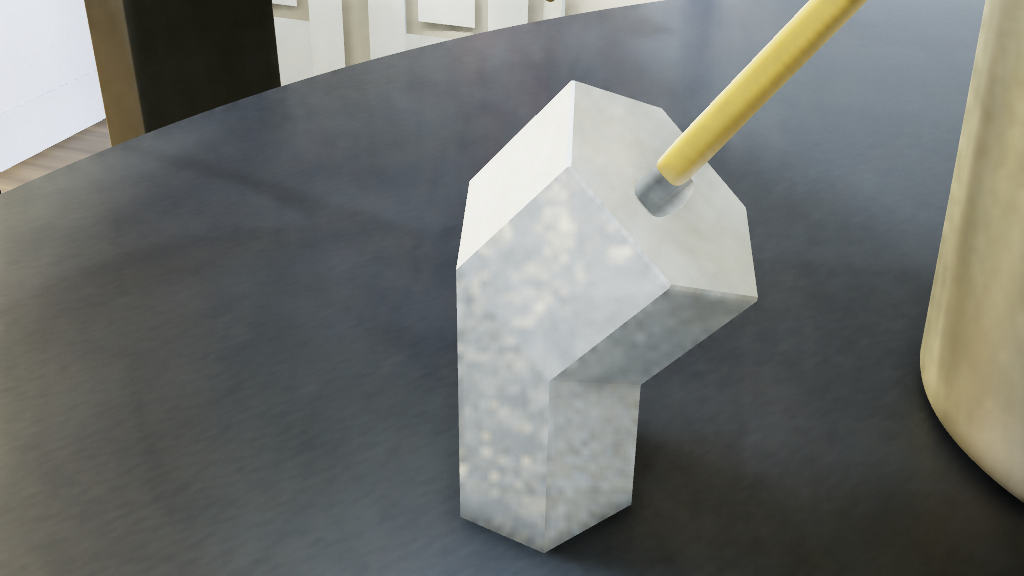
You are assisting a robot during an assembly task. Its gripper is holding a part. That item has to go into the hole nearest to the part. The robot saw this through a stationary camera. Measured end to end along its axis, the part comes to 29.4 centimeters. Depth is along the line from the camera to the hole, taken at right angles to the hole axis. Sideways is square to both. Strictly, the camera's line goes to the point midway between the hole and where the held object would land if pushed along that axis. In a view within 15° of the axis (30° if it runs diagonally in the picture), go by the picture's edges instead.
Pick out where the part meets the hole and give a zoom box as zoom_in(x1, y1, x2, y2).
zoom_in(570, 0, 900, 330)
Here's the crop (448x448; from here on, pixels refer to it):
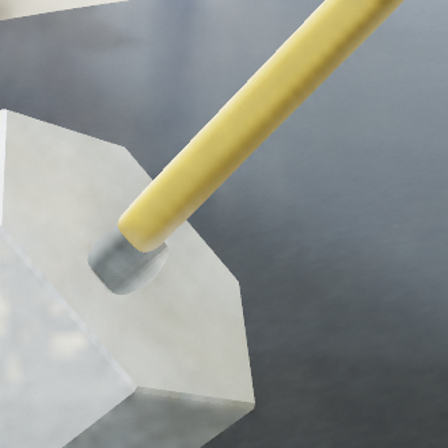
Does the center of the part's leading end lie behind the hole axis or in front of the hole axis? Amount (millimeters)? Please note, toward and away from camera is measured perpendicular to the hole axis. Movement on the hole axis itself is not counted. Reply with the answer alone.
1 mm in front
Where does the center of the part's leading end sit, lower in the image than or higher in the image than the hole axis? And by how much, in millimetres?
2 mm higher
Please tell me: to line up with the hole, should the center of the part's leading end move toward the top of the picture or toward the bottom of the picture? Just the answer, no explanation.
down
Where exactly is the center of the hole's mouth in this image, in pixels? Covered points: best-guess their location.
[130, 255]
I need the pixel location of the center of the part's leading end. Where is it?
[143, 227]
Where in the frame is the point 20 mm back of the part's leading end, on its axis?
[255, 119]
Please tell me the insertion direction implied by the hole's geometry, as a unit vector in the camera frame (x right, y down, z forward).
[-0.62, 0.54, 0.56]
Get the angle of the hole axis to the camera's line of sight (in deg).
65
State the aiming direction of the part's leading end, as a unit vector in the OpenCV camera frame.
[-0.58, 0.57, 0.58]
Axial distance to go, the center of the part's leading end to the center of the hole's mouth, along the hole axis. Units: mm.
4 mm
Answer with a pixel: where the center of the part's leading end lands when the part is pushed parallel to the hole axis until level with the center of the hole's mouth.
[120, 247]
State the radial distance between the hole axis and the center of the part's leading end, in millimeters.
2
